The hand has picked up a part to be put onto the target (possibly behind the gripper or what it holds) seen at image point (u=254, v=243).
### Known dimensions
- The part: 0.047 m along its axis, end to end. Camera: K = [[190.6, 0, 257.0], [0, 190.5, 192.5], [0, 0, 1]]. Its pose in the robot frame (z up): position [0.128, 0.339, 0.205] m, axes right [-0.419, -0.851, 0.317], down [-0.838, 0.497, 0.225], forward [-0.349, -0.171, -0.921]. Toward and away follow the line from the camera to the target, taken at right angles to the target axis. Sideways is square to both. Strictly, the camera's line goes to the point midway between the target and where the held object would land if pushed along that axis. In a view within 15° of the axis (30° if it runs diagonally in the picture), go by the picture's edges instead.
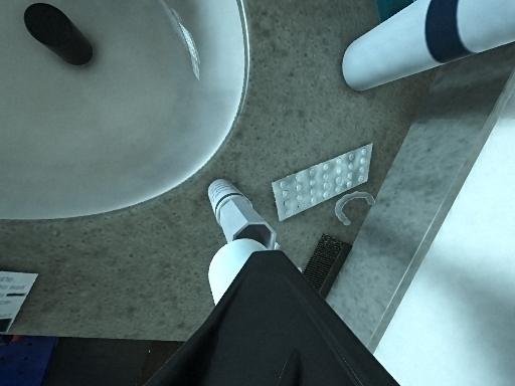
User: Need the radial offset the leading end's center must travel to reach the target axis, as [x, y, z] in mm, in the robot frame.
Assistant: [3.4, -11.9, 0.0]

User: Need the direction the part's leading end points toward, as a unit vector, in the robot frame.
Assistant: [0.02, 0.07, -1.00]

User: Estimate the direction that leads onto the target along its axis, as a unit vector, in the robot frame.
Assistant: [0.00, 0.00, -1.00]

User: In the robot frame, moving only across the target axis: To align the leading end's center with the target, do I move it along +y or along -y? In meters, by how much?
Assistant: 0.0119 m -y

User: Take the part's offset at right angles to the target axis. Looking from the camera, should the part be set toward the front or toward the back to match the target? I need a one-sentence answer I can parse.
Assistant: It should be set toward the front.

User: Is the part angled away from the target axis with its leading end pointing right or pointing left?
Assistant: left

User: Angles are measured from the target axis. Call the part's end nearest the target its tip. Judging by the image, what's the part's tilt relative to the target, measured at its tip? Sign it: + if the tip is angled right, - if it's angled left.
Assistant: -4.3°

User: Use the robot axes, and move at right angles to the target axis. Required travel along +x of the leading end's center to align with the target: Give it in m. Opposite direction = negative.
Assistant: 0.0034
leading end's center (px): (239, 265)
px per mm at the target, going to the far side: 1.7
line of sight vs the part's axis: 37.0°
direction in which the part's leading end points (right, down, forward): [-0.39, -0.20, 0.90]
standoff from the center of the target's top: 0.0044 m
